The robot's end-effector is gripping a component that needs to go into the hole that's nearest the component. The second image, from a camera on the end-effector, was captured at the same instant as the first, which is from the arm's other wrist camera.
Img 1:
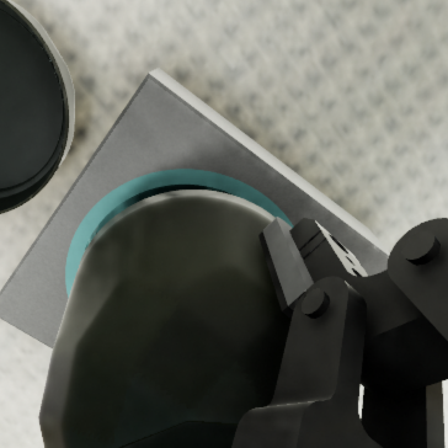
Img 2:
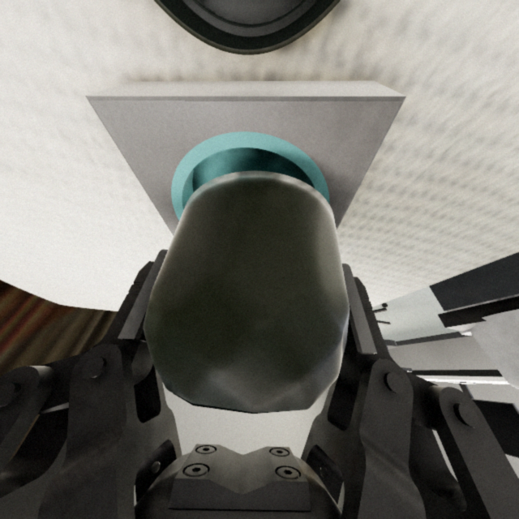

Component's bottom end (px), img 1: [193, 297]
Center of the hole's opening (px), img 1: [187, 286]
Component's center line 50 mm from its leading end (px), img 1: [201, 434]
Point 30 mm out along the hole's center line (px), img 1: [182, 340]
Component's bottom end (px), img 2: [258, 238]
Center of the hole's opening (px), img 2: [250, 221]
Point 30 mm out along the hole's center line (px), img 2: [245, 262]
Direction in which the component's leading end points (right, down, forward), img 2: [0.07, -0.86, 0.50]
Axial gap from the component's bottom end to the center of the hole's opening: 14 mm
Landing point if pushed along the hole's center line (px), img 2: [259, 221]
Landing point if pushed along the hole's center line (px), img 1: [194, 275]
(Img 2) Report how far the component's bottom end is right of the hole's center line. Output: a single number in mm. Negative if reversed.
5
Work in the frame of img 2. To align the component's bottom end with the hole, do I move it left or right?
Left
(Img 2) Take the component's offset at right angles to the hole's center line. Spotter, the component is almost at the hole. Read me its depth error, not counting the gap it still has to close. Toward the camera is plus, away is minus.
+1 mm
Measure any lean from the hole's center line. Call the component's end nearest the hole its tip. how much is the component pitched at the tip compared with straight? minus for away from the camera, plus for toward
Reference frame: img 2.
+5°
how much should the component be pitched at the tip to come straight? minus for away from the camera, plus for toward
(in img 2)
-5°
